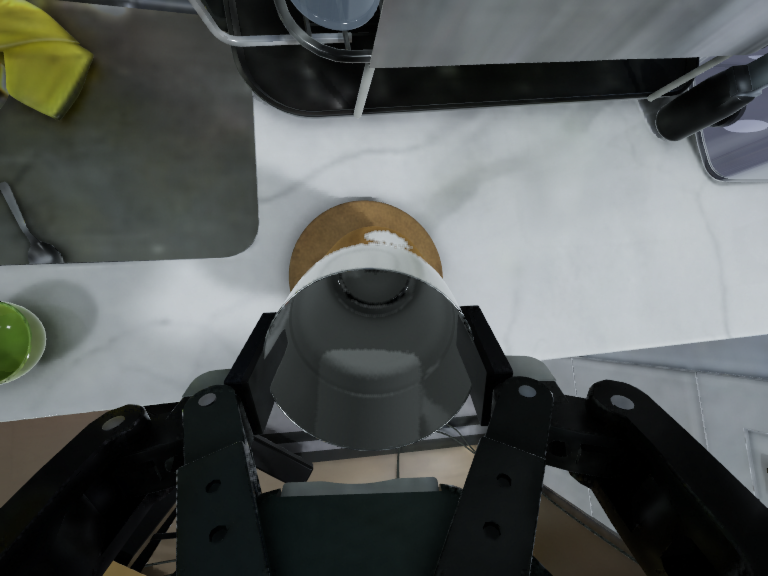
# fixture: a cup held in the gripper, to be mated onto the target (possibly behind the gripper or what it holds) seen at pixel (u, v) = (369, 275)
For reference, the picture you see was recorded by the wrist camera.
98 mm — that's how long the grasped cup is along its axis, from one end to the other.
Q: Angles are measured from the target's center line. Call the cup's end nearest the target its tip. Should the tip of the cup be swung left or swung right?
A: It should be swung left.
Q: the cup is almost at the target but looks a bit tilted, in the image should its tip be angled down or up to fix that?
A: its tip should be angled down.
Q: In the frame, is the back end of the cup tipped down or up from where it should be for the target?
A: down
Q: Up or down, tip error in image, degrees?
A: Up 27°
